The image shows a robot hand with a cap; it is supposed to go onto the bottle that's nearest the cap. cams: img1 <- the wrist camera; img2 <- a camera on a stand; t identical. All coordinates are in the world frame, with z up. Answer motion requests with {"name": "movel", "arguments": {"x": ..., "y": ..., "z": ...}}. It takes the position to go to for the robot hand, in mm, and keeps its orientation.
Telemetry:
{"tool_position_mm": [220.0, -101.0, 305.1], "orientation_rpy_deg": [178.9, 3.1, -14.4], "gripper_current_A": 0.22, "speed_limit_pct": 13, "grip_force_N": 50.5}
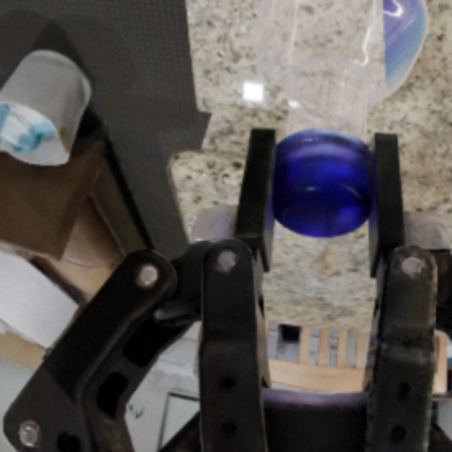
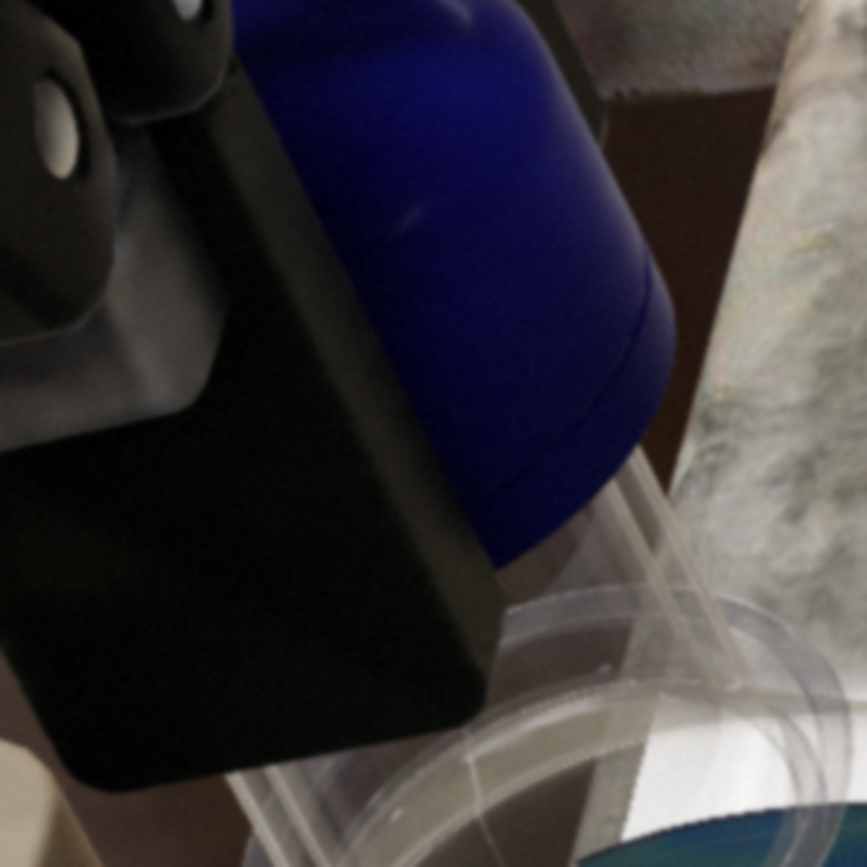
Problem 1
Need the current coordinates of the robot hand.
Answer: [220.0, -101.0, 305.1]

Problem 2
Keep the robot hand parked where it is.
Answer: {"name": "movel", "arguments": {"x": 220.0, "y": -101.0, "z": 305.1}}

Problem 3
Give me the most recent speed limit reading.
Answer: 13%
